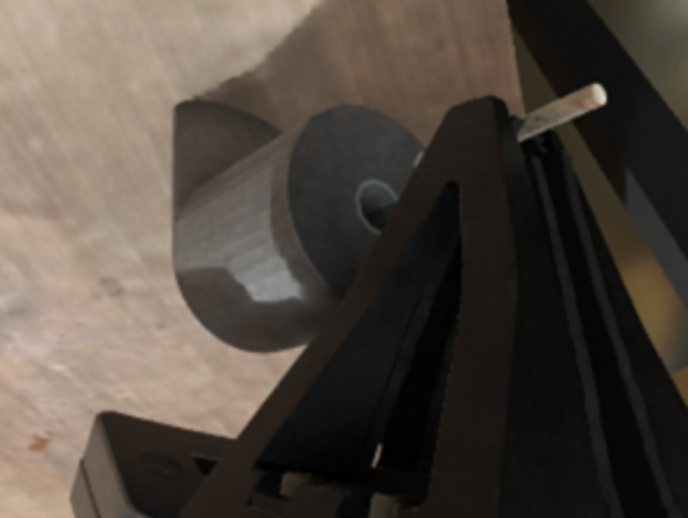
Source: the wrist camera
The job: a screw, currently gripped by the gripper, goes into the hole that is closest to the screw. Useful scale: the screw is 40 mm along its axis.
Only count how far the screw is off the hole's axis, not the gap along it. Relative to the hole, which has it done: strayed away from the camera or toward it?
toward
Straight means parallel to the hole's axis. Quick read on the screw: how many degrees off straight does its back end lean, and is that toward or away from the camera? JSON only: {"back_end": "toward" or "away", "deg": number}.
{"back_end": "toward", "deg": 7}
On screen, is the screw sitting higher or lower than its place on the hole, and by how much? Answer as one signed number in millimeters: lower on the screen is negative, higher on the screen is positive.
+2.6 mm
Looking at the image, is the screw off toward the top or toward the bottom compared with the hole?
It's off toward the top of the image.
